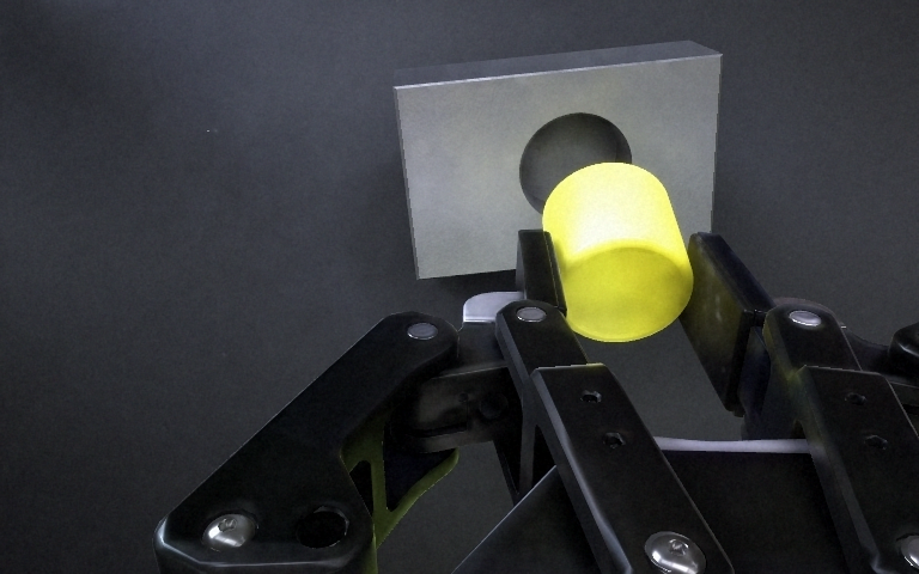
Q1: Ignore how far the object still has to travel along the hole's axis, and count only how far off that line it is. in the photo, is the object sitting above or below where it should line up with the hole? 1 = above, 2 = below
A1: 2
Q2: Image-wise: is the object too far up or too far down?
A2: Too far down
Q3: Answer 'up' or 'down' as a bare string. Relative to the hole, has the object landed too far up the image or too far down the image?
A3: down
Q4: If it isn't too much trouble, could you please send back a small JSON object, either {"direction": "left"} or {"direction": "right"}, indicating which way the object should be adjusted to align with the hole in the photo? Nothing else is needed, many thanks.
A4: {"direction": "left"}
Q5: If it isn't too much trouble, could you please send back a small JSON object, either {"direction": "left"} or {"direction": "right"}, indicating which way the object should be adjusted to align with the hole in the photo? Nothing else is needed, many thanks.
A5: {"direction": "left"}
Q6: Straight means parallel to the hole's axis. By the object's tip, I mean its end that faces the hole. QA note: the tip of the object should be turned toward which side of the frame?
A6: Left
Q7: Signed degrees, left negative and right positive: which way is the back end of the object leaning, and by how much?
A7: -5°
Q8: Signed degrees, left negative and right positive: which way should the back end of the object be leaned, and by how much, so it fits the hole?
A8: +5°
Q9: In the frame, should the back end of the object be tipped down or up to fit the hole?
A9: up
